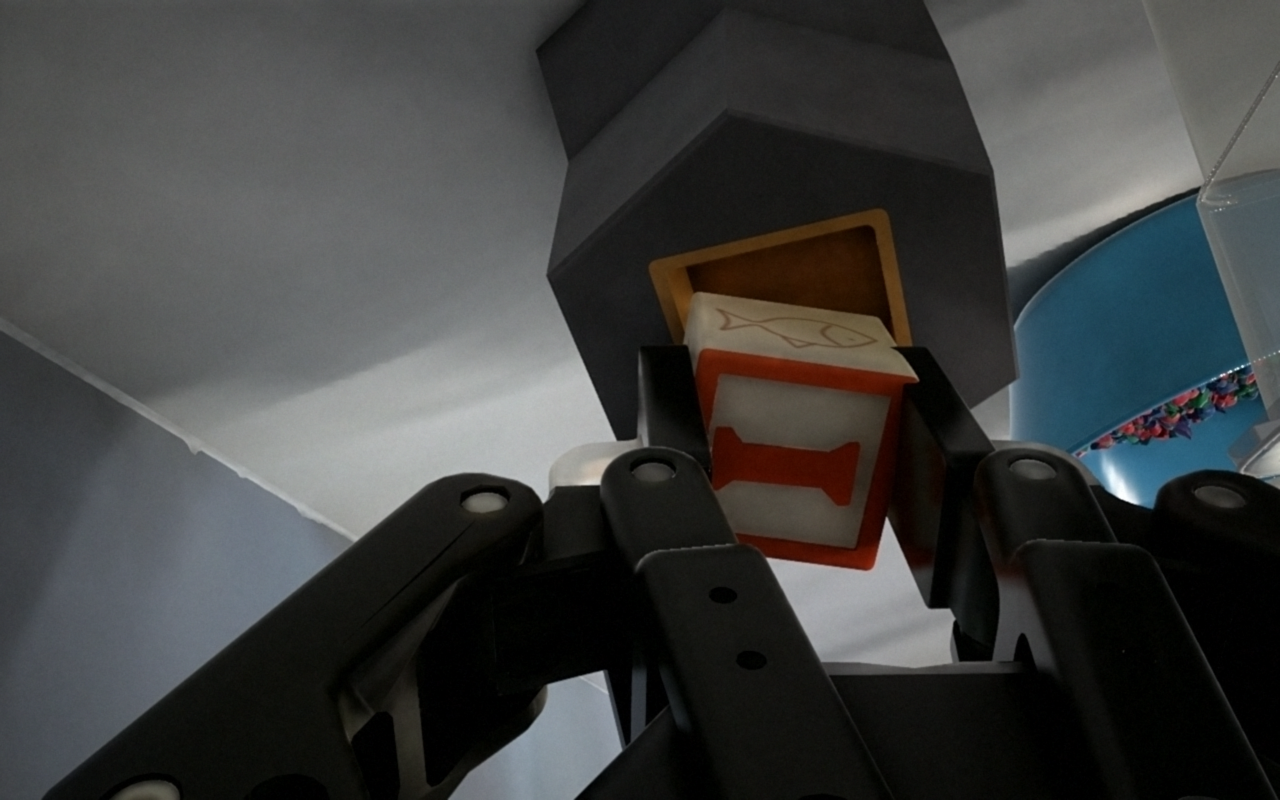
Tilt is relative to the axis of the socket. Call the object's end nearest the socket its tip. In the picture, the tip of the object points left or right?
left

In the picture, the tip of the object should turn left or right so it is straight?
right

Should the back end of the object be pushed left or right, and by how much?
Left, 5°

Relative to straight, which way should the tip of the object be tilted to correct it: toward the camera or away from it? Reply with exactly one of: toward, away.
toward

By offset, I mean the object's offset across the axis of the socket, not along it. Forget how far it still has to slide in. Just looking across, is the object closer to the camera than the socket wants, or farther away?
farther away

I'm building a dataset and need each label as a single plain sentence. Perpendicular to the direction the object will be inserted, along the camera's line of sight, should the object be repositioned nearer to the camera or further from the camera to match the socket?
It should be repositioned nearer to the camera.

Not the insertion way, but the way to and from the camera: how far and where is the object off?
5 mm too far from the camera

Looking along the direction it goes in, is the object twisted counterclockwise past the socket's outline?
No.

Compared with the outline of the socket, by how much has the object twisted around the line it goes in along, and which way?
Clockwise, 25°.

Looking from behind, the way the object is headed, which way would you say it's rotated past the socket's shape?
Clockwise.

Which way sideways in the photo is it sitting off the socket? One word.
left

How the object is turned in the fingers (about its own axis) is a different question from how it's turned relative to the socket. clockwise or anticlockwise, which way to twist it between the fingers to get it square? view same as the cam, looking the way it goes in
anticlockwise

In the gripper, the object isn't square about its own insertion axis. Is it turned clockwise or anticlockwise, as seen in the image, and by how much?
clockwise, 7°
